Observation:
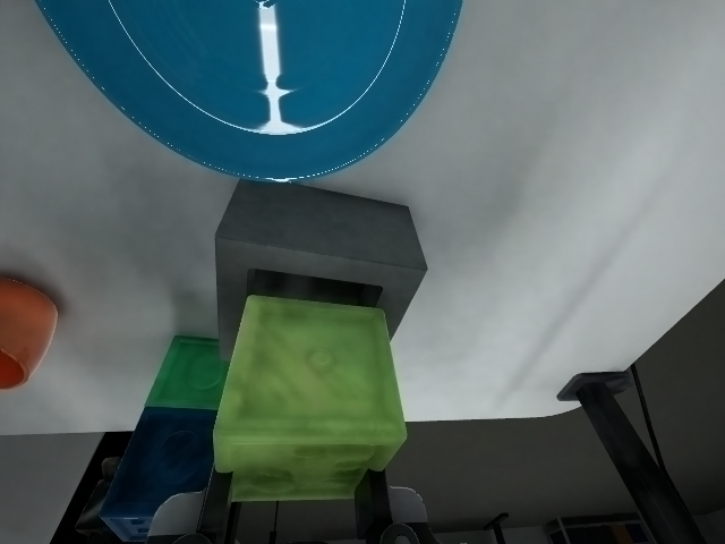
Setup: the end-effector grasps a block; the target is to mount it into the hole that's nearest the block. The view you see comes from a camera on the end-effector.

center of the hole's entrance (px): (308, 320)
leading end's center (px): (309, 342)
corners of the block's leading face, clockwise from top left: (247, 291), (384, 307), (354, 379), (244, 372)
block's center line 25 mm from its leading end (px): (306, 393)
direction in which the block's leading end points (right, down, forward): [-0.09, -0.65, 0.76]
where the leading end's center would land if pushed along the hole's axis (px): (310, 324)
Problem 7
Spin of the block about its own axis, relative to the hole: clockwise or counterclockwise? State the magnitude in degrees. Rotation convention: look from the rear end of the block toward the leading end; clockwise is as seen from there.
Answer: 1° counterclockwise
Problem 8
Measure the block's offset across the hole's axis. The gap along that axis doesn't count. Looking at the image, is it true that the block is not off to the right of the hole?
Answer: No
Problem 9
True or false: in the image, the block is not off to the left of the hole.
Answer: True
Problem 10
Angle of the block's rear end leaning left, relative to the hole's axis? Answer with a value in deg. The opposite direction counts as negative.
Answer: -1
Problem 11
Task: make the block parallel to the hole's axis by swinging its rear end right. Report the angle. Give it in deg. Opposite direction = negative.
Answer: -1
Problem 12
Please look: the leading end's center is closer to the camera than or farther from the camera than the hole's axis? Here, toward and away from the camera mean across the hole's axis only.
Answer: farther
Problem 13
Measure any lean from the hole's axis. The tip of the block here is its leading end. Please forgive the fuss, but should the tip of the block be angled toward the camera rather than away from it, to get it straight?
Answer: Yes
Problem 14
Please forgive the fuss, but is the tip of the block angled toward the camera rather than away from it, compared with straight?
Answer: No
